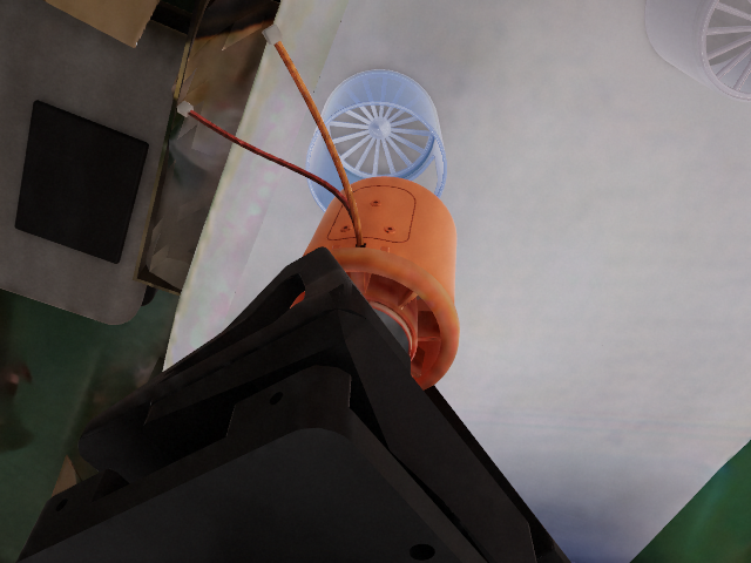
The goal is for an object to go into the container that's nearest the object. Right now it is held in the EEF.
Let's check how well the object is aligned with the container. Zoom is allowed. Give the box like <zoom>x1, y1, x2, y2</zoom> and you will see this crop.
<zoom>230, 20, 600, 390</zoom>
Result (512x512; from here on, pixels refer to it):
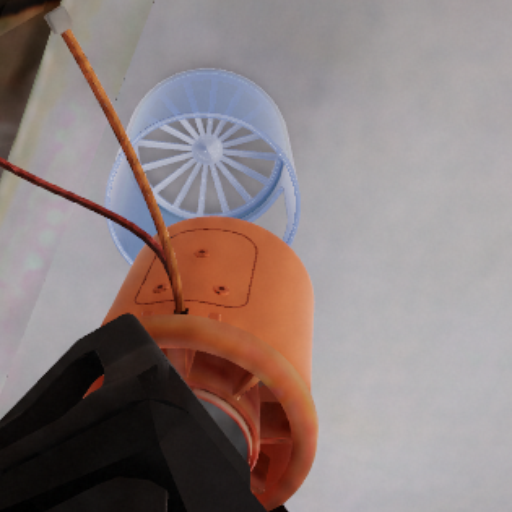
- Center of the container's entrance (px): (202, 209)
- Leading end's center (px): (220, 298)
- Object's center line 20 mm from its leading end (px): (208, 342)
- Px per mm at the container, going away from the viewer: 3.3
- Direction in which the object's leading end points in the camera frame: [0.16, -0.59, 0.79]
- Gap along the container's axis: 30.6 mm
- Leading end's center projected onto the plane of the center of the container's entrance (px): (221, 250)
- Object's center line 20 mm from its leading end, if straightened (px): (219, 336)
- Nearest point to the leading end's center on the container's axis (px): (199, 254)
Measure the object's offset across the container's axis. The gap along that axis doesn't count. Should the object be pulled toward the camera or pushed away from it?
pulled
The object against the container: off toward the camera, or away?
away
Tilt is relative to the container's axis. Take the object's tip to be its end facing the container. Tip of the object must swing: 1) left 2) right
1
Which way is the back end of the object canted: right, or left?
It's canted left.
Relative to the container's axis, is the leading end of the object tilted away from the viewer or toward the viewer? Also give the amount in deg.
6 deg toward
